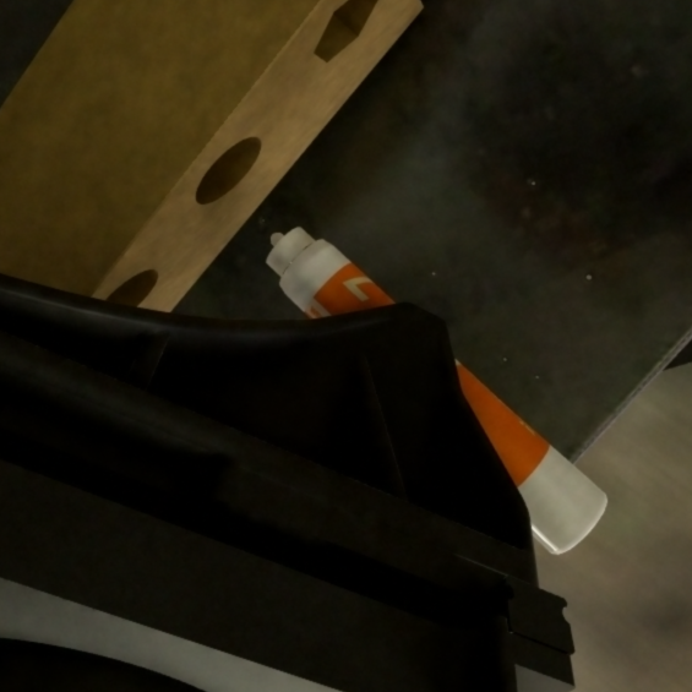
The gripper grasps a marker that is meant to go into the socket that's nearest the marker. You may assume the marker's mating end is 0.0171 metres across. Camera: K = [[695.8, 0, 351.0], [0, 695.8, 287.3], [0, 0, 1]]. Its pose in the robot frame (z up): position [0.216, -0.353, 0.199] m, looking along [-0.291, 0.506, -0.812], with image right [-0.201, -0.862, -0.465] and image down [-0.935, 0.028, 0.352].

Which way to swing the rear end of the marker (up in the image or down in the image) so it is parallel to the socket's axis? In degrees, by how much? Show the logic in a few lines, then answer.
Leading end at (272,234)
50 mm back along its center line: (418,372)
If it were straight, that would be at (416,374)
The difference has a component of 2.8 px up in the image
At about 4.11 px/mm, that's 2.8 / 4.11 = 0.7 mm
Its rear end leans asin(0.7 / 50) = 1° that way, so its leading end points down in the image
Answer: down, 1°

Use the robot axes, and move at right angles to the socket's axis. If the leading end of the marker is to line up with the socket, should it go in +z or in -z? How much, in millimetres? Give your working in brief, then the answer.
Move down in the image ≈ -3.9 mm, along [-0.53, 0.61, 0.59]
Move away from the camera ≈ -0.1 mm, along [-0.38, 0.44, -0.81]
z: -3.9 × 0.59 + -0.1 × -0.81 = -2.2 mm
Answer: -z, 2.2 mm

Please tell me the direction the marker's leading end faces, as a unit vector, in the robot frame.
[0.73, 0.68, -0.03]

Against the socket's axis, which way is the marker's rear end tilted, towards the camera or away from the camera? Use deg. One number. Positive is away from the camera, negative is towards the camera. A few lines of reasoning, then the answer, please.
If it were straight, the marker would be seen about 76° from end-on
It's seen about 74° from end-on
Its rear end leans 76 - 74 = 2° towards the camera, so its leading end points away from the camera
Answer: -2

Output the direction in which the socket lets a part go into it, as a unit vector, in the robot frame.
[0.76, 0.65, 0.00]

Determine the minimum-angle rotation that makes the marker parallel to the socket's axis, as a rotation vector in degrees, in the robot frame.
[1, -1, -2]
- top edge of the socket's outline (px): (260,139)
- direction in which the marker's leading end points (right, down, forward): [-0.72, -0.68, 0.15]
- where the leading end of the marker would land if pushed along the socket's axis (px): (218,182)
